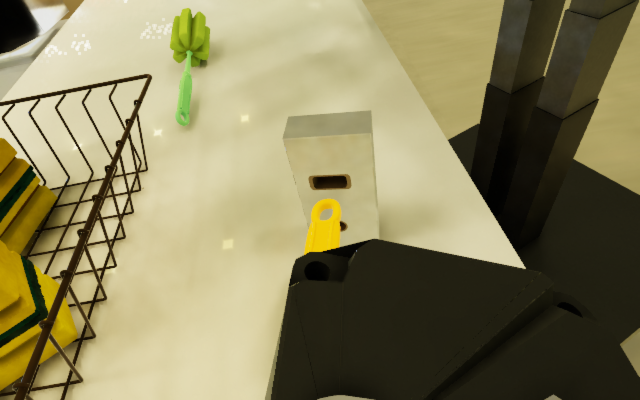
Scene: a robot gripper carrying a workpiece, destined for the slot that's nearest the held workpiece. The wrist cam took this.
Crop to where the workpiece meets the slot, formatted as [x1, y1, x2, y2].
[280, 150, 390, 260]
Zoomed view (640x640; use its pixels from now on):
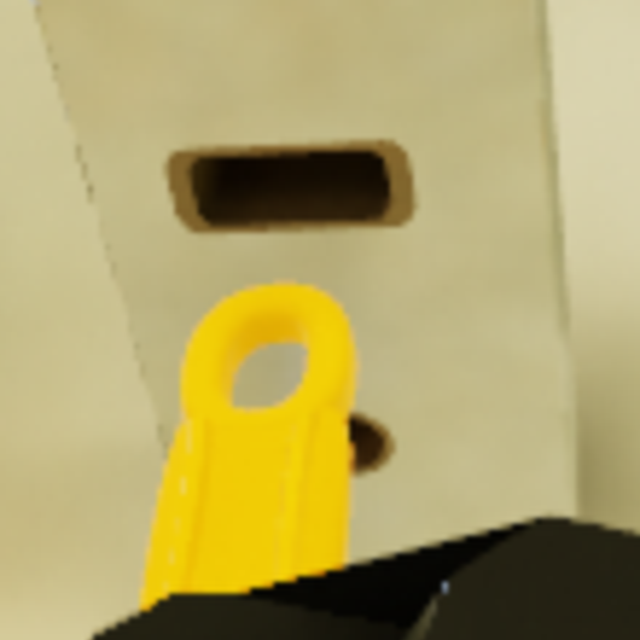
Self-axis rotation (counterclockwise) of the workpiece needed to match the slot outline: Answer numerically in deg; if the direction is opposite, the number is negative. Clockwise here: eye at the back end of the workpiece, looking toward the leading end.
-4
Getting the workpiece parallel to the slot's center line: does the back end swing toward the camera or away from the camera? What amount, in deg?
away, 7°
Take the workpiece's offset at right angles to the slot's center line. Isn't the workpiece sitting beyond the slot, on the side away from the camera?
No
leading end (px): [278, 299]
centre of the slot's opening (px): [290, 188]
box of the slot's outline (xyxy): [189, 150, 392, 225]
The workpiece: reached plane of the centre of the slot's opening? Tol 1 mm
no
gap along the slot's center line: 21.1 mm
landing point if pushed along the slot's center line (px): [295, 160]
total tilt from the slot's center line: 7°
